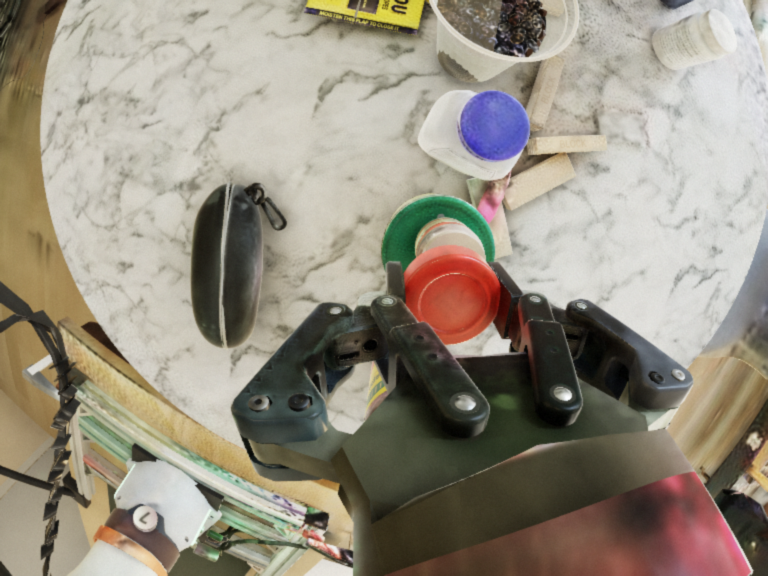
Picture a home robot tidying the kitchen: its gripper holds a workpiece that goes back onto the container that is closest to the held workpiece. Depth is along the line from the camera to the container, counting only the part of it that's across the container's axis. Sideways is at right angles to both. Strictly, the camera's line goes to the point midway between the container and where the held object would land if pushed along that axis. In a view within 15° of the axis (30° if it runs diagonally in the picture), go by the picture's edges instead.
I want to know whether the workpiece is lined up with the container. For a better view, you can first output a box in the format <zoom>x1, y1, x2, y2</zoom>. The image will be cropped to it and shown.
<zoom>390, 170, 600, 380</zoom>
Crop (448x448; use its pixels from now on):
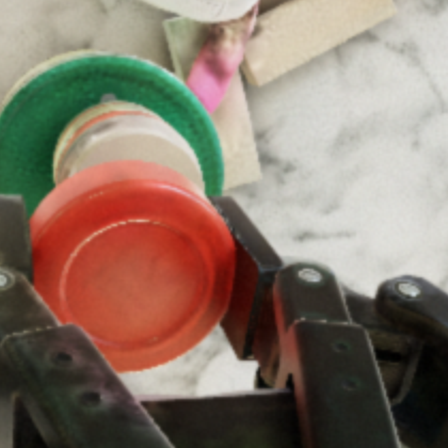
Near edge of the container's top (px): [106, 140]
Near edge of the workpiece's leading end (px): [77, 171]
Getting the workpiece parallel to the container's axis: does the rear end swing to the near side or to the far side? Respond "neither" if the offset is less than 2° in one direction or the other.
Near side
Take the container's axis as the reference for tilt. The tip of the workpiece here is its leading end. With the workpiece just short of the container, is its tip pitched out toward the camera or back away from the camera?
Out toward the camera
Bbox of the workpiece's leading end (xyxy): [20, 159, 220, 341]
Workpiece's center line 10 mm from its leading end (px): [130, 278]
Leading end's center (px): [122, 255]
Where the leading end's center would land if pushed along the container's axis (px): [97, 195]
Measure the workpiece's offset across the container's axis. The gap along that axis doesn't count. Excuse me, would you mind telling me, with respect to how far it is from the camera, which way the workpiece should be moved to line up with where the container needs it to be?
Farther from the camera
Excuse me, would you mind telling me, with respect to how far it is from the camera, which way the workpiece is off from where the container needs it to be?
Too near the camera
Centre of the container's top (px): [138, 202]
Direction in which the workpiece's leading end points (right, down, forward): [-0.01, -0.45, 0.89]
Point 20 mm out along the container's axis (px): [149, 221]
